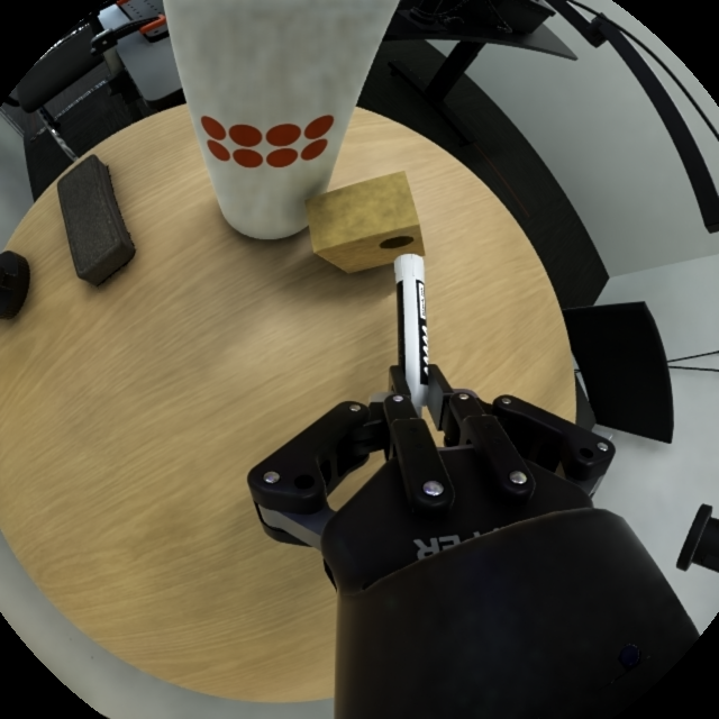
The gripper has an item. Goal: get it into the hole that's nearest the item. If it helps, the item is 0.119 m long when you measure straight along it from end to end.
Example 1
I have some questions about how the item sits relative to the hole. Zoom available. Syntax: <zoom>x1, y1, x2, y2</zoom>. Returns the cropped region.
<zoom>320, 190, 510, 380</zoom>
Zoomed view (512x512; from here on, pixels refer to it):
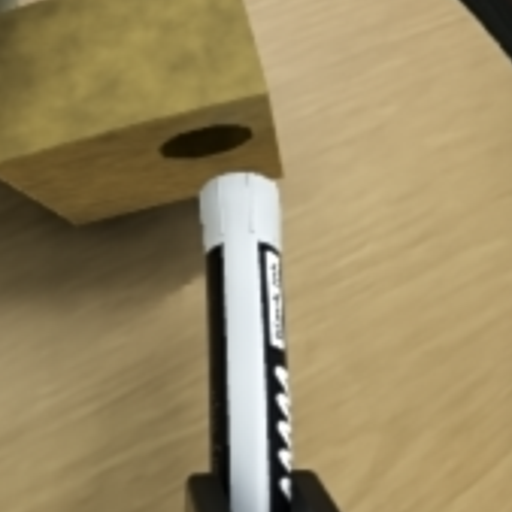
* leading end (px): (239, 193)
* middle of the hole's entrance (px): (205, 142)
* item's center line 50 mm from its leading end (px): (248, 388)
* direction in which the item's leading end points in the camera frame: [0.02, -0.97, 0.25]
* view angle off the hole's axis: 72.3 degrees
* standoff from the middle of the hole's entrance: 13.1 mm
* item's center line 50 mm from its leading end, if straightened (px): (281, 396)
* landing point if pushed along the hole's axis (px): (227, 143)
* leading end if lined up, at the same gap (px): (217, 193)

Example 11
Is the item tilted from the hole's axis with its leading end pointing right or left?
right

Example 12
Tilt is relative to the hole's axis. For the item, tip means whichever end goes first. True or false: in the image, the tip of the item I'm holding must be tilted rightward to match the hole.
False

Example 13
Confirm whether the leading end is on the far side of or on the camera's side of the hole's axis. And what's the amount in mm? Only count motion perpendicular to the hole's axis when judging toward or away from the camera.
Can't tell exactly from this view: probably between 0.0 mm and 10.0 mm to the far side. A closer look or another angle would help.

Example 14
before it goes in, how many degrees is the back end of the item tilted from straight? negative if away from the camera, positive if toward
+19.3°

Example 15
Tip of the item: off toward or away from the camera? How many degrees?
Away, 19.3°
